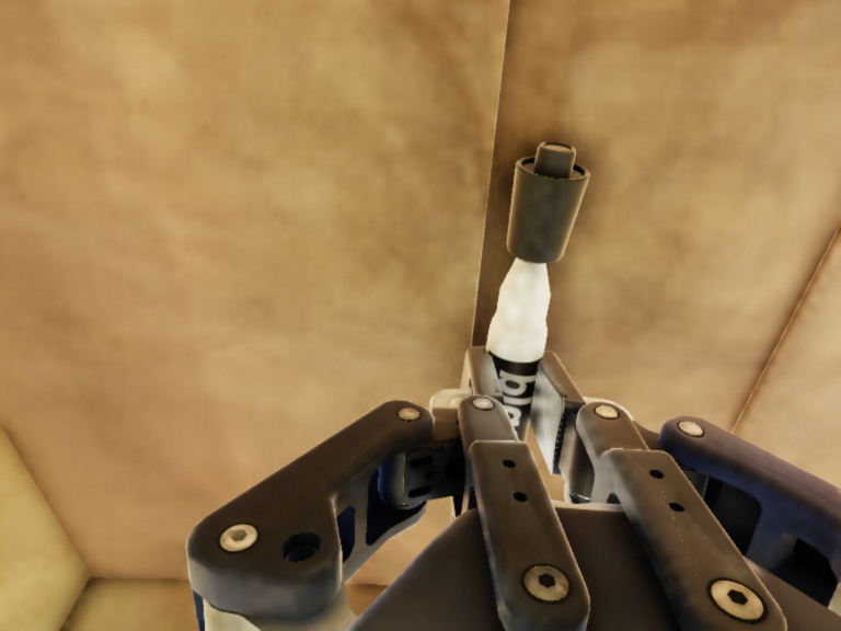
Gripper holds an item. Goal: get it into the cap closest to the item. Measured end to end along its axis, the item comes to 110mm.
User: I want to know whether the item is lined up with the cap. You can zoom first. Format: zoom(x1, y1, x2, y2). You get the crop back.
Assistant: zoom(430, 200, 650, 420)
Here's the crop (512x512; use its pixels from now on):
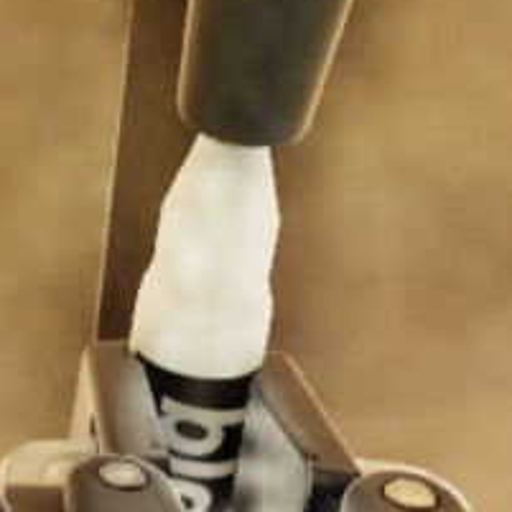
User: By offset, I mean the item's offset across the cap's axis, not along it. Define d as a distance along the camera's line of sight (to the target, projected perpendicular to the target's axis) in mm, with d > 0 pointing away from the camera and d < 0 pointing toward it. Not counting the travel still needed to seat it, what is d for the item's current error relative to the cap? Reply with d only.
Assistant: 2.3
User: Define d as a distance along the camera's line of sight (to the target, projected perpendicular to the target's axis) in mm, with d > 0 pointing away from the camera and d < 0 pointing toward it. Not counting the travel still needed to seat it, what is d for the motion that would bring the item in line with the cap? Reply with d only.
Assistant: -2.3
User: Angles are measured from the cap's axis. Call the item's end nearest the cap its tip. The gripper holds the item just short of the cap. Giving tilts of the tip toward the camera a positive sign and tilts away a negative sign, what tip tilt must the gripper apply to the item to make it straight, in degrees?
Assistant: +8°
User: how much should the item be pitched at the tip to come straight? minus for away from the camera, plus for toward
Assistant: +8°
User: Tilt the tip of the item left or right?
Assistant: Right
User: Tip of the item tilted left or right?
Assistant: Left
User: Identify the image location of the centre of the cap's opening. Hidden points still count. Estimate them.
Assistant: [242, 114]
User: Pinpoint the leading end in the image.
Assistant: [234, 137]
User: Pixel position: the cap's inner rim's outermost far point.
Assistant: [247, 89]
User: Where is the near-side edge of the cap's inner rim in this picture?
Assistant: [235, 142]
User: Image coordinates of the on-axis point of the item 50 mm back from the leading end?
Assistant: [172, 479]
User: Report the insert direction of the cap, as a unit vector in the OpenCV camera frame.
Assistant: [0.08, -0.82, -0.56]
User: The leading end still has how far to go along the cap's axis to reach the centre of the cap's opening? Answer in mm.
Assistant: 4.2 mm
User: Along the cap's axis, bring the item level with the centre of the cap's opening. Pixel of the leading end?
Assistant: [241, 105]
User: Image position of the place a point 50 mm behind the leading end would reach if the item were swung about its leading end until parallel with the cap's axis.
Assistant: [165, 446]
